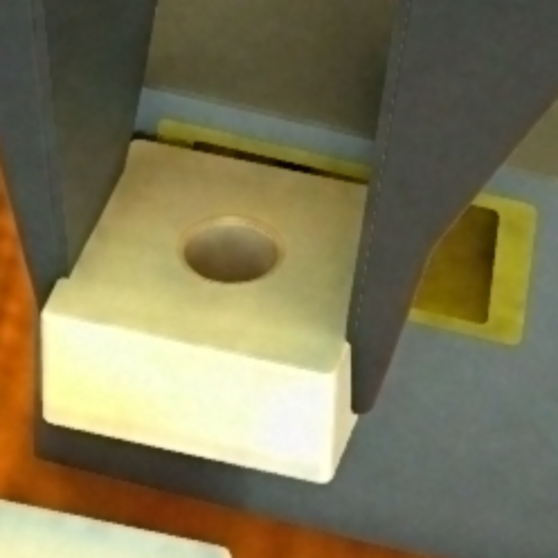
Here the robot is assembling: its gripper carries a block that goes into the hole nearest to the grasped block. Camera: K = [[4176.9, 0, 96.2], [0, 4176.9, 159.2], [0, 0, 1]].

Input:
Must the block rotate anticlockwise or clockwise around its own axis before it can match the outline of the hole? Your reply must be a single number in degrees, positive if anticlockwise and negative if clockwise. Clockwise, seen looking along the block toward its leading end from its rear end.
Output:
-3

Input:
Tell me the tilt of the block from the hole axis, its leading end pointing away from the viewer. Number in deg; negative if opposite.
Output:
5

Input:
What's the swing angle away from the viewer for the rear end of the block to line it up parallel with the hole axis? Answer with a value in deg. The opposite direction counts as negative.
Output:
5

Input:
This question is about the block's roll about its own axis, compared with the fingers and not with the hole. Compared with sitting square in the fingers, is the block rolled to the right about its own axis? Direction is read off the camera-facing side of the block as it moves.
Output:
No

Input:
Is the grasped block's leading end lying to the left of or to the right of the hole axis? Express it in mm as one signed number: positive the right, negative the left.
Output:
-7

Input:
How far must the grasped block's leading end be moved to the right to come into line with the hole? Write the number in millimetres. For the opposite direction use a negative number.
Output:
7

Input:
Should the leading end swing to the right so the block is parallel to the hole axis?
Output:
No
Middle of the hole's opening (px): [340, 232]
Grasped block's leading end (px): [269, 217]
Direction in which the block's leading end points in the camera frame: [0.31, -0.60, 0.74]
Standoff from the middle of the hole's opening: 1 mm
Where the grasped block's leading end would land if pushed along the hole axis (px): [273, 208]
